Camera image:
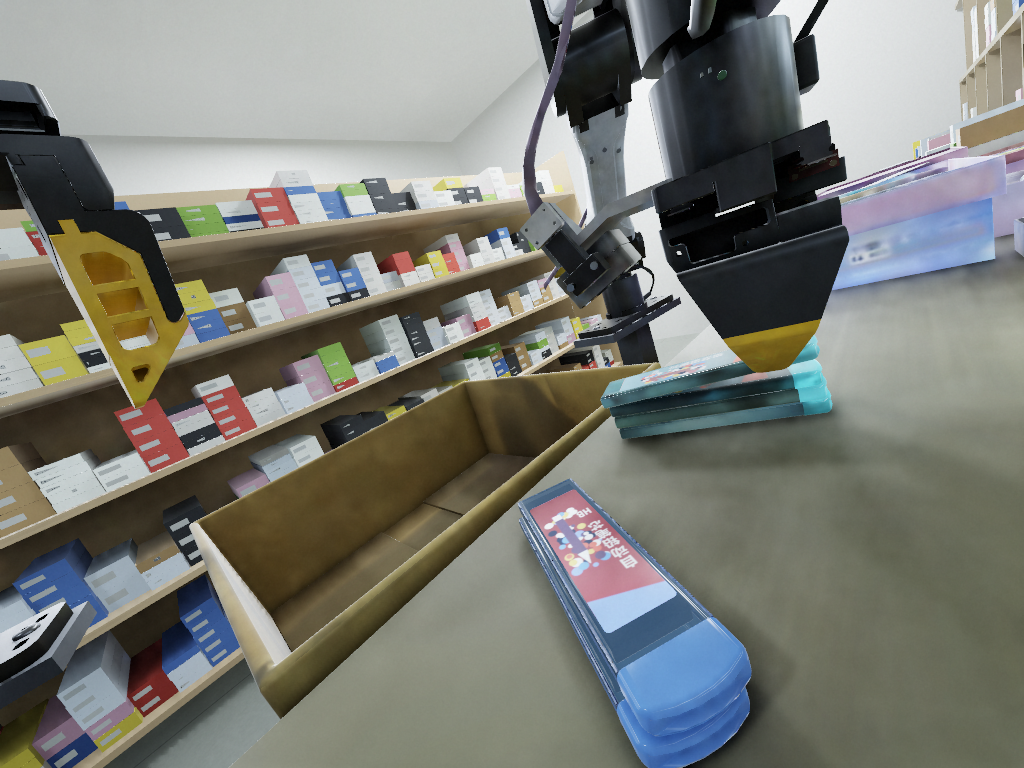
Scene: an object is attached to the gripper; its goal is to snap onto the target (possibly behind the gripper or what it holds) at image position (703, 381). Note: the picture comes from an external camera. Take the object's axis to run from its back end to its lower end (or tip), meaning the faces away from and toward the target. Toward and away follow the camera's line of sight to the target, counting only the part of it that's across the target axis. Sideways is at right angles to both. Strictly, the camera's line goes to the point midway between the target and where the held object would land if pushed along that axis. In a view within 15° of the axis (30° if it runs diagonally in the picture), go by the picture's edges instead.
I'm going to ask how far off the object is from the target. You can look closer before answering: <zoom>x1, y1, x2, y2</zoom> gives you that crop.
<zoom>500, 140, 940, 580</zoom>
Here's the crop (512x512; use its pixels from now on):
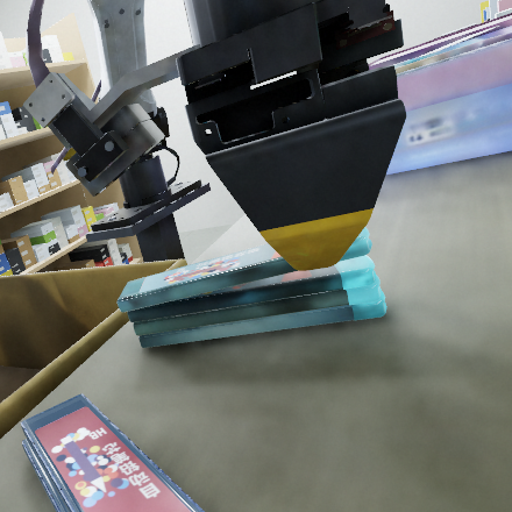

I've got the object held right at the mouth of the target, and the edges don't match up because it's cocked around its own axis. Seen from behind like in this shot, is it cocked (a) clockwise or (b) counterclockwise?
a

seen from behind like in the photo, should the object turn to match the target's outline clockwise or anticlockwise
anticlockwise

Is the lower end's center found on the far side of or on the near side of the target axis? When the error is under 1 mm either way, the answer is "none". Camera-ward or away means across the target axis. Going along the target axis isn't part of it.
Near side

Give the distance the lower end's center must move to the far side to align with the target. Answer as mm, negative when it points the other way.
8

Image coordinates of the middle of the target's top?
(236, 281)

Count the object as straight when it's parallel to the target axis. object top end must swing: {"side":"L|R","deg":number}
{"side":"R","deg":5}

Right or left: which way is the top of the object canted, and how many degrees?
Left, 5 degrees

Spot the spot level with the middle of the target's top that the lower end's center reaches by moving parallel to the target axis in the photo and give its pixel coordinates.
(235, 287)

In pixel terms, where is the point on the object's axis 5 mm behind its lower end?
(229, 268)

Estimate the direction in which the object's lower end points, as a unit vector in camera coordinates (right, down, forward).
[0.40, 0.90, 0.19]

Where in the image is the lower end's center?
(232, 277)
